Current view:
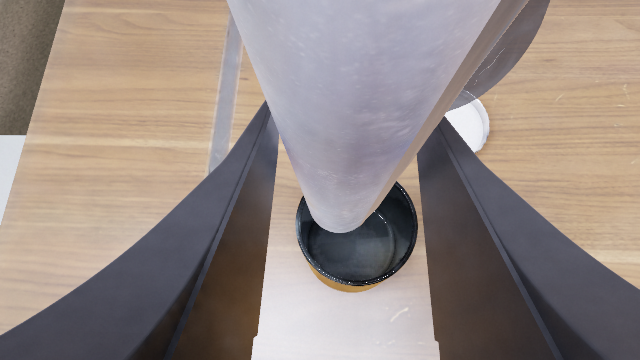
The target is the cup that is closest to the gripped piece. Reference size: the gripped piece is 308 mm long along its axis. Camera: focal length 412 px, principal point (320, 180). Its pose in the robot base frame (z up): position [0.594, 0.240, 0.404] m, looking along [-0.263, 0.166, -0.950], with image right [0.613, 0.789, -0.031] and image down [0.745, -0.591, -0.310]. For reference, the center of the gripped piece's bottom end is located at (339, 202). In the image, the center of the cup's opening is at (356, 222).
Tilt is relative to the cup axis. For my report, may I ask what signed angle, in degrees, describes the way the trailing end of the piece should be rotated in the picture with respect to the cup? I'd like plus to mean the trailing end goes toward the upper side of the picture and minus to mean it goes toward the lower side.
+6°

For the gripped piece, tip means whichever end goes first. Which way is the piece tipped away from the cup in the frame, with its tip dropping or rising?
rising

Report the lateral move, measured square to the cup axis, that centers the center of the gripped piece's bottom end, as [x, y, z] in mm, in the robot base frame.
[18.3, 1.5, 0.0]

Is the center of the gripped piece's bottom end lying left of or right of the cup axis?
left

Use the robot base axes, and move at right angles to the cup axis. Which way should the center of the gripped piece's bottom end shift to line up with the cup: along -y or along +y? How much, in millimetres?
1.5 mm +y

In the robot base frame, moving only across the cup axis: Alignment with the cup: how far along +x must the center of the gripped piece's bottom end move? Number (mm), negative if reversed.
18.3

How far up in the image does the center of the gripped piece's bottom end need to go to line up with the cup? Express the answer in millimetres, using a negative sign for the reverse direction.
-13.5

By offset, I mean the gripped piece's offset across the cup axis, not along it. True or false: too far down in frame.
False

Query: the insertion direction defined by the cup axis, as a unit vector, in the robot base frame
[0.00, 0.00, -1.00]
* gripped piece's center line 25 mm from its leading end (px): (340, 196)
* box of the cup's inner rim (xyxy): [299, 169, 413, 280]
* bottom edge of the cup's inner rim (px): (358, 281)

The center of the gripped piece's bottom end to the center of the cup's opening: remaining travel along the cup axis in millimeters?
Can't tell exactly from nearly end-on: probably 0 to 17 mm. A look from the side would help.
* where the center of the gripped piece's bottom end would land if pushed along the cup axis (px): (339, 205)
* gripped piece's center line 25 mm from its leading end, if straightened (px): (340, 192)
